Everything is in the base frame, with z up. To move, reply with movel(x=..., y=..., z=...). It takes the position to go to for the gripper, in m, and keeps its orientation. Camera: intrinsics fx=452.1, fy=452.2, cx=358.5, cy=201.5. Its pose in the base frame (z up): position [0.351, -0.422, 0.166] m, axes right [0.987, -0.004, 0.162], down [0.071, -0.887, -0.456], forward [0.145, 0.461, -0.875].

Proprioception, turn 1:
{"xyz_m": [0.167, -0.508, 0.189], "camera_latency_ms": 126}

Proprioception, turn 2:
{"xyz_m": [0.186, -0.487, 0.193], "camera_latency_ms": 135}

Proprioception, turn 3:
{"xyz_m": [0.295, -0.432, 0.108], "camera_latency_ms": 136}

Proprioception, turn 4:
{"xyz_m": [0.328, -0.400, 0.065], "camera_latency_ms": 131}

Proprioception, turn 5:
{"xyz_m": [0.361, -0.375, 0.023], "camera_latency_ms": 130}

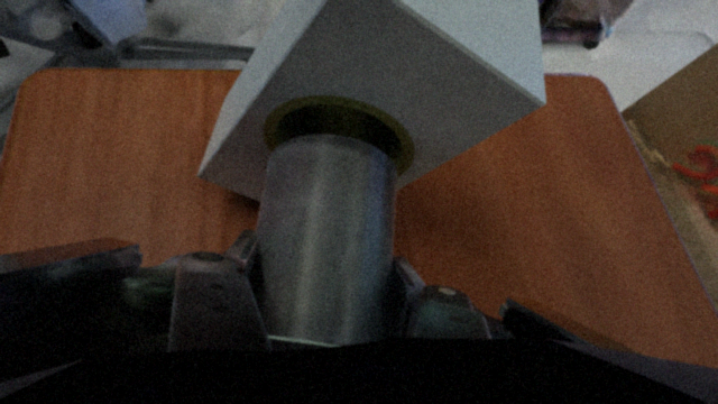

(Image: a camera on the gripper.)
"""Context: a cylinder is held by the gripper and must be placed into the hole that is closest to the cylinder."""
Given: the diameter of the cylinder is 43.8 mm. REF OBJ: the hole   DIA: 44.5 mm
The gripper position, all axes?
[0.361, -0.375, 0.023]
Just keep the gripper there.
movel(x=0.361, y=-0.375, z=0.023)
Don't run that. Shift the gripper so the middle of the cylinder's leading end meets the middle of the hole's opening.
movel(x=0.362, y=-0.367, z=0.026)
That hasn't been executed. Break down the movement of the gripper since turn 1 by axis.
[0.194, 0.133, -0.166]
